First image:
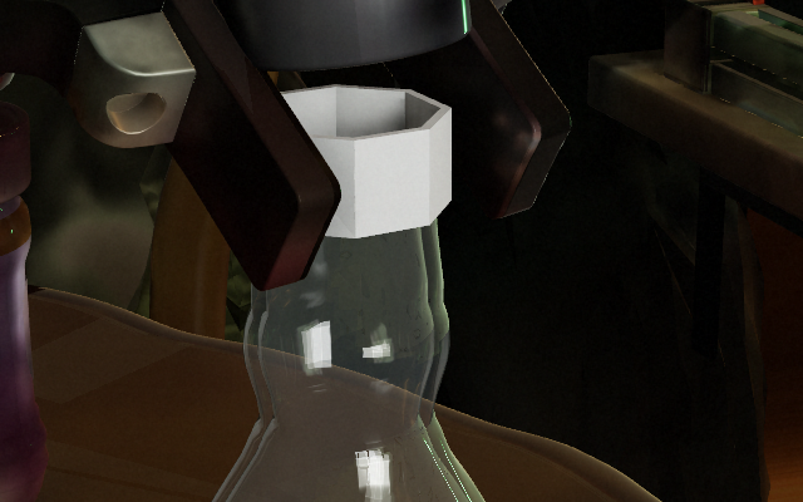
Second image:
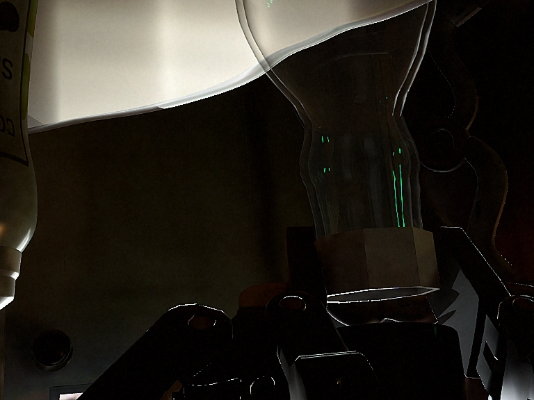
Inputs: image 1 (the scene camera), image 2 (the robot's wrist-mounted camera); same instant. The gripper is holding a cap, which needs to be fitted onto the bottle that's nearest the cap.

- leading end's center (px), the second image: (382, 334)

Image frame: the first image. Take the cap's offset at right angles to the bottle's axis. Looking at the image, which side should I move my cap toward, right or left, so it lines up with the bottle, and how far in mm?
Left, 0.7 mm

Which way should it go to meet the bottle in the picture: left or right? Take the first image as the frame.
Left
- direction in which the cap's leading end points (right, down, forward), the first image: [0.12, 0.96, 0.26]
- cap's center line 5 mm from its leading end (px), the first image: (343, 10)
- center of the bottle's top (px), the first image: (344, 111)
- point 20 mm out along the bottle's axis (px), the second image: (386, 380)
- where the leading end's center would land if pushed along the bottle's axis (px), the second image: (377, 295)
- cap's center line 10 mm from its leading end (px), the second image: (386, 377)

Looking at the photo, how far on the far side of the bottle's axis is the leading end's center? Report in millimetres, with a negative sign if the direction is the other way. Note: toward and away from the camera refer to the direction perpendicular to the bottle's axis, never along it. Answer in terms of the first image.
-0.3

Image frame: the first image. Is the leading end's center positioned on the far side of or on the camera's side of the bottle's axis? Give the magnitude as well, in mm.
0.3 mm to the camera's side
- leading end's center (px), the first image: (348, 46)

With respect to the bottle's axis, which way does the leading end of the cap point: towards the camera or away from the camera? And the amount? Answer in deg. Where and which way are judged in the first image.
4 deg towards
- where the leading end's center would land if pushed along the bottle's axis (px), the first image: (349, 111)
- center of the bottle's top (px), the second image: (376, 295)
